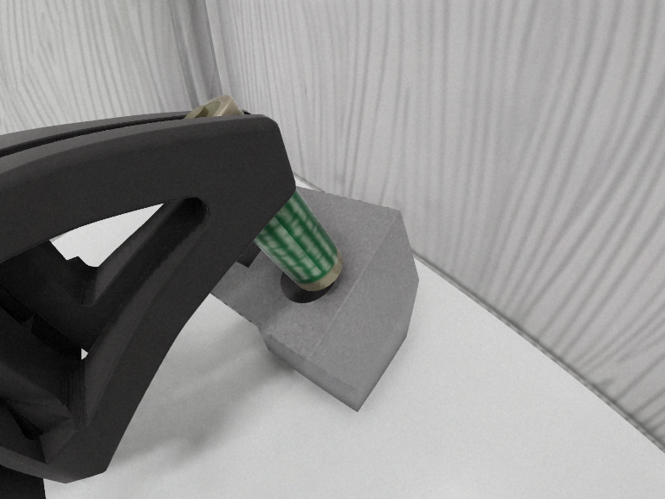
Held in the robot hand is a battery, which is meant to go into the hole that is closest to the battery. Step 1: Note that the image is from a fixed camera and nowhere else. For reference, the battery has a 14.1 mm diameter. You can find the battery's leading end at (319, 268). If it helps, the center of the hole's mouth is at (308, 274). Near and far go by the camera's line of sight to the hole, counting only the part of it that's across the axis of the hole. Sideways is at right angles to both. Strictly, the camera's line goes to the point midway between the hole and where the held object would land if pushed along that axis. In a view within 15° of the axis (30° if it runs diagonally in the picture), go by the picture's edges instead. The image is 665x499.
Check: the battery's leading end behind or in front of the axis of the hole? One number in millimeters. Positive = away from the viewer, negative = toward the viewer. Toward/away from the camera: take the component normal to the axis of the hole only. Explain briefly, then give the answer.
Leading end at (319, 268), hole at (308, 274)
Gap along the axis ≈ 4.7 mm
Pushed straight in, it lands at (325, 277)
Its miss has a component of 12.9 px toward the viewer
Scale that way ≈ 2.83 px/mm
Offset = 12.9 / 2.83 = 4.6 mm
Final answer: -4.6
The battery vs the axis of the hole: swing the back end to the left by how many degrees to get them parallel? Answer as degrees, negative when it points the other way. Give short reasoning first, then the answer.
Leading end at (319, 268)
50 mm back along its center line: (192, 115)
If it were straight, that would be at (202, 109)
The difference has a component of 11.7 px to the left
At about 6.16 px/mm, that's 11.7 / 6.16 = 1.9 mm
Its back end leans asin(1.9 / 50) = 2° that way, so its leading end points to the right
Final answer: -2
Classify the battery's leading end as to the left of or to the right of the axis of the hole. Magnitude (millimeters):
3.4 mm right
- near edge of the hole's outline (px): (323, 295)
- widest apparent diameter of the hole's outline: 62 px
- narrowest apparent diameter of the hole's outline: 48 px
